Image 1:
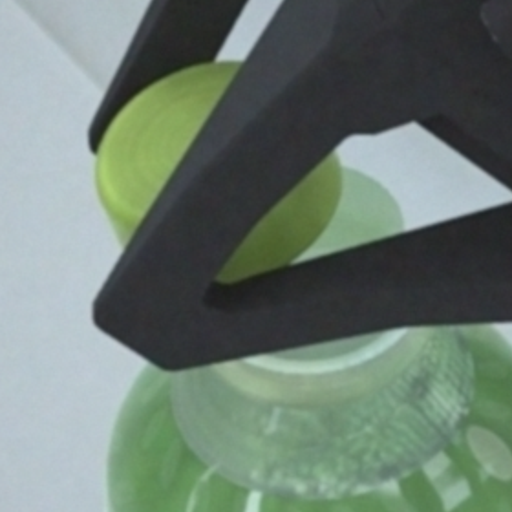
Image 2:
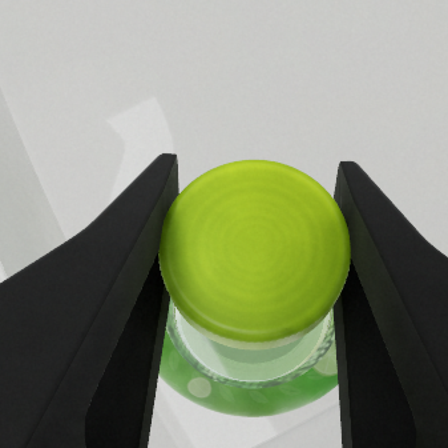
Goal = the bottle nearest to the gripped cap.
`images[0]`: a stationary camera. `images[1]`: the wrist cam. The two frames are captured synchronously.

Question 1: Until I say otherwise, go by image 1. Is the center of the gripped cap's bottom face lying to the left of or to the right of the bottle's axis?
left
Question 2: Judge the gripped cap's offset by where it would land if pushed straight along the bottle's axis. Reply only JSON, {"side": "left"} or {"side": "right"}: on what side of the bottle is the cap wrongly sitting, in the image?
{"side": "left"}
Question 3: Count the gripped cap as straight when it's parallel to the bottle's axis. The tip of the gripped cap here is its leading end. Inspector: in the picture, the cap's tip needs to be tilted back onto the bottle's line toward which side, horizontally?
Left
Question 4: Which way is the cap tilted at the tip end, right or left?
Right
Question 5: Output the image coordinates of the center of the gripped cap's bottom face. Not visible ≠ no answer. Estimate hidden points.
[229, 202]
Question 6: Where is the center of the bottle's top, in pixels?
[305, 234]
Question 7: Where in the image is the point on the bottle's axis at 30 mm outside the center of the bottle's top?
[286, 70]
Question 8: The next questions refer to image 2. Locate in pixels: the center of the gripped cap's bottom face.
[254, 261]
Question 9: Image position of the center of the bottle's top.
[252, 311]
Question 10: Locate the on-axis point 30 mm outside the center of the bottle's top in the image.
[251, 329]
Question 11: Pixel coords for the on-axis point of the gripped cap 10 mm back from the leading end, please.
[254, 248]
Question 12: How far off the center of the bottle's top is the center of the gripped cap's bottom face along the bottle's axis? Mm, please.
7 mm
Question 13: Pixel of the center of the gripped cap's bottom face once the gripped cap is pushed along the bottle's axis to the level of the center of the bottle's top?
[254, 261]
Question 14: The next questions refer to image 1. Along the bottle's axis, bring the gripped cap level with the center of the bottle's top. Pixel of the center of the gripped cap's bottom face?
[234, 240]
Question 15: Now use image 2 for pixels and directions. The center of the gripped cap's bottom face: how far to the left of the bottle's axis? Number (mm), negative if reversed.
0
